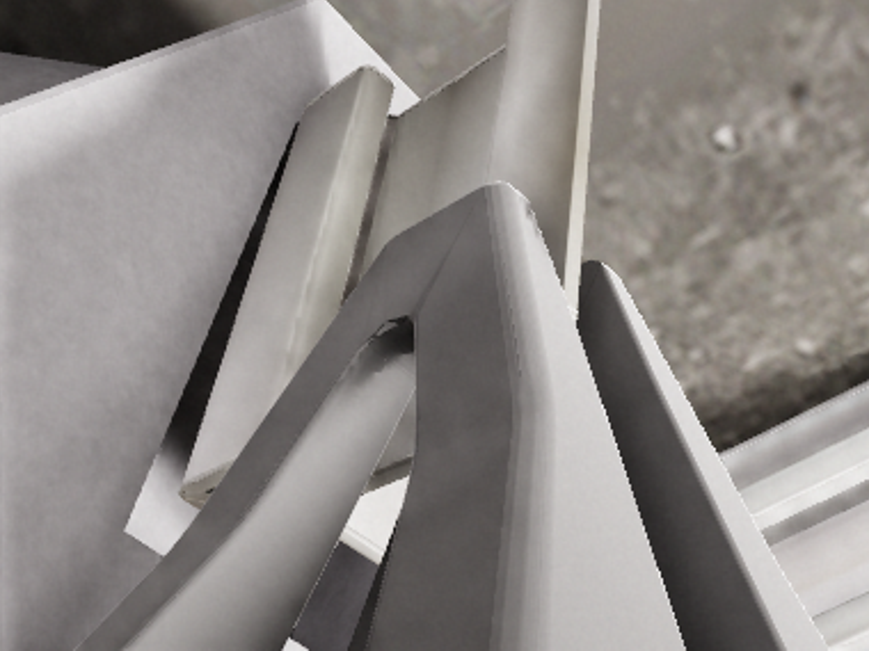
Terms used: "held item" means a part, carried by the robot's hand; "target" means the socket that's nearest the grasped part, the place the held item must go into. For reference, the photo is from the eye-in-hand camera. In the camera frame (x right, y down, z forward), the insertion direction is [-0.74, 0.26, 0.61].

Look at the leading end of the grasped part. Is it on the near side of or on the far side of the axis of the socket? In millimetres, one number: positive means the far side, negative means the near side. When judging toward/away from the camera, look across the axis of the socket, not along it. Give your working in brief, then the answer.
Leading end at (393, 384), socket at (359, 412)
Gap along the axis ≈ 6.4 mm
Pushed straight in, it lands at (355, 393)
Its miss has a component of 0.6 px to the far side
Scale that way ≈ 5.46 px/mm
Offset = 0.6 / 5.46 = 0.1 mm
Answer: +0.1
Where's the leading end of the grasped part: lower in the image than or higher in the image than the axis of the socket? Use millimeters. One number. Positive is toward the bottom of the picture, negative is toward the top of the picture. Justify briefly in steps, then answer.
Leading end at (393, 384), socket at (359, 412)
Gap along the axis ≈ 6.4 mm
Pushed straight in, it lands at (355, 393)
Its miss has a component of 19.5 px toward the top of the picture
Scale that way ≈ 8.15 px/mm
Offset = 19.5 / 8.15 = 2.4 mm
Answer: -2.4
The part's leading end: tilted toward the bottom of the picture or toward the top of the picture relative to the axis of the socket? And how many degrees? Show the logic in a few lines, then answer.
Leading end at (393, 384)
30 mm back along its center line: (590, 291)
If it were straight, that would be at (603, 334)
The difference has a component of 45.1 px toward the top of the picture
At about 9.46 px/mm, that's 45.1 / 9.46 = 4.8 mm
Its tail end leans asin(4.8 / 30) = 9° that way, so its leading end points toward the bottom of the picture
Answer: 9 degrees down
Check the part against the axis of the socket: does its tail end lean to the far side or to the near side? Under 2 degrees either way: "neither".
neither
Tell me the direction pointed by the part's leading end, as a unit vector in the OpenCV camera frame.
[-0.70, 0.41, 0.58]
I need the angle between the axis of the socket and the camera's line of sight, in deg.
48
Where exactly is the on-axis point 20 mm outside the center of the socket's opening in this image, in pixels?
(486, 384)
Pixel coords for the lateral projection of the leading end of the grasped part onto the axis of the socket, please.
(397, 404)
